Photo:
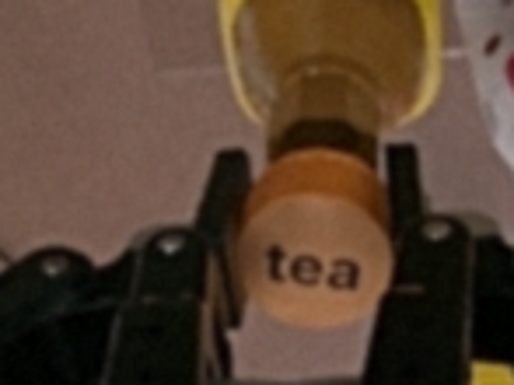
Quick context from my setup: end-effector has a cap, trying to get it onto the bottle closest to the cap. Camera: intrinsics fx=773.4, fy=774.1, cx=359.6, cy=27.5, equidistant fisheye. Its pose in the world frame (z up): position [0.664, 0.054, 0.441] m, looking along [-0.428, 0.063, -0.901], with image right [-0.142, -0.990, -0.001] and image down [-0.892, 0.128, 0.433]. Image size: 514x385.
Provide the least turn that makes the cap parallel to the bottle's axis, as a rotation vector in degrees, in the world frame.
[-1, -10, 0]
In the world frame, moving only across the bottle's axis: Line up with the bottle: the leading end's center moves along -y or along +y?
-y
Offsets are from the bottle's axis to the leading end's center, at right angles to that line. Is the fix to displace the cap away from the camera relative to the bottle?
No
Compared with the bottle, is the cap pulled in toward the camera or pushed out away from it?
Pushed out
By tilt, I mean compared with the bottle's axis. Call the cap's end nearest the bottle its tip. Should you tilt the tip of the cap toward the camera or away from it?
toward
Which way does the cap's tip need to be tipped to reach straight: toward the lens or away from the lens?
Toward the lens, by 10°.
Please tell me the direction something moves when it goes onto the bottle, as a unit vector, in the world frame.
[0.00, 0.00, -1.00]
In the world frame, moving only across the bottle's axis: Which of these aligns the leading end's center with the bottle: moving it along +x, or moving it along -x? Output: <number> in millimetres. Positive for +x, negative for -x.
8.5
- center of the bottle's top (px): (322, 159)
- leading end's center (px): (320, 212)
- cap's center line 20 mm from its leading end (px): (314, 263)
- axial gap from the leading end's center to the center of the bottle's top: 7.3 mm
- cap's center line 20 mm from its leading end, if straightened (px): (316, 277)
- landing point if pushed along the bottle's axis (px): (322, 191)
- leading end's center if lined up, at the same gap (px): (321, 180)
